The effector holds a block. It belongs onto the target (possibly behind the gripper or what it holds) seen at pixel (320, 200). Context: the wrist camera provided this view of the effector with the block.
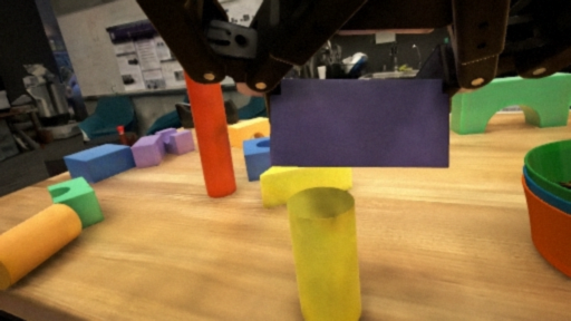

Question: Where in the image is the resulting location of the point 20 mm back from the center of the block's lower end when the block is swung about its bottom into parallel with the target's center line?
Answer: (342, 131)
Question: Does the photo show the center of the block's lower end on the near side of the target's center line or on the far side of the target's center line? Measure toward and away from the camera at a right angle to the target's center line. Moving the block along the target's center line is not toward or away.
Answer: far side
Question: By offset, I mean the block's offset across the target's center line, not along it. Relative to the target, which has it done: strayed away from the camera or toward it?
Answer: away
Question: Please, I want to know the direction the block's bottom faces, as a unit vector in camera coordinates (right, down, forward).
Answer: [0.00, 1.00, 0.00]
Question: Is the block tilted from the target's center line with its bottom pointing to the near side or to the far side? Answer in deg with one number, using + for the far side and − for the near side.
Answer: -21
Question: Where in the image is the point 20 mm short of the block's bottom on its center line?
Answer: (344, 129)
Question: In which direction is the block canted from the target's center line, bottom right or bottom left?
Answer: left
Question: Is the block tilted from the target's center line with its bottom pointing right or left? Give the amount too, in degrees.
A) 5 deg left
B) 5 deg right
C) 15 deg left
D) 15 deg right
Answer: A
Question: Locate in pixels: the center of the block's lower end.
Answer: (344, 166)
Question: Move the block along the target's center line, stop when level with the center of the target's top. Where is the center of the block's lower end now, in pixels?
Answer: (346, 197)
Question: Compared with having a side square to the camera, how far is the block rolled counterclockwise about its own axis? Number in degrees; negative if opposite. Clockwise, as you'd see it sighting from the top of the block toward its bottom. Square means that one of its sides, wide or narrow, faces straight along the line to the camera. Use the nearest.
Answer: 10
